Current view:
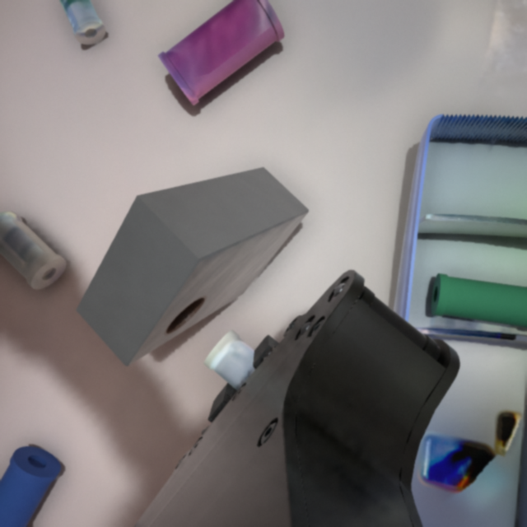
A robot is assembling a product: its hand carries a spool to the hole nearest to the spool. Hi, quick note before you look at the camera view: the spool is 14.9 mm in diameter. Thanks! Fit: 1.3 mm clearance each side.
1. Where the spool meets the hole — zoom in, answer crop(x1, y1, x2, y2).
crop(110, 280, 260, 430)
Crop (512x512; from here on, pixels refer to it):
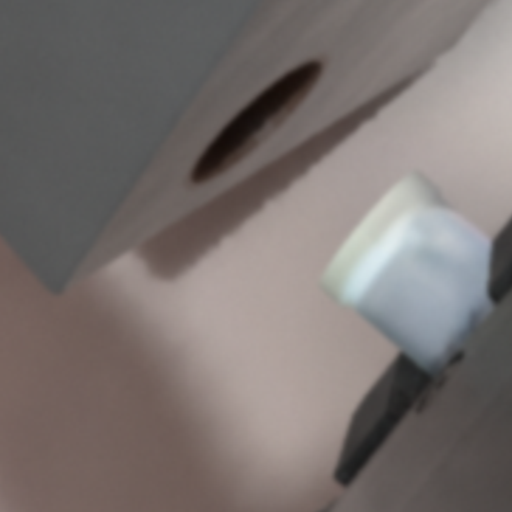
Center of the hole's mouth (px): [258, 121]
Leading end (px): [368, 228]
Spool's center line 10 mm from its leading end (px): [445, 294]
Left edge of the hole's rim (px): [193, 182]
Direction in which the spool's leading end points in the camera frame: [-0.77, -0.61, 0.16]
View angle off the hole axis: 78°
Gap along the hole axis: 16 mm
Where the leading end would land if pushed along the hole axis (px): [261, 114]
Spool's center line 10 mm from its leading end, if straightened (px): [438, 302]
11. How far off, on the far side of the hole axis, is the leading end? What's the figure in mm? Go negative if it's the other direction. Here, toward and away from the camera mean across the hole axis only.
-2
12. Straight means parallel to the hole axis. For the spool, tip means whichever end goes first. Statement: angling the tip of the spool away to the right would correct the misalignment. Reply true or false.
true
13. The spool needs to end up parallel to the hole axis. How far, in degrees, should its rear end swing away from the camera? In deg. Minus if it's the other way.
0
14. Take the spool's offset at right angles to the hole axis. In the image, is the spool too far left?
No
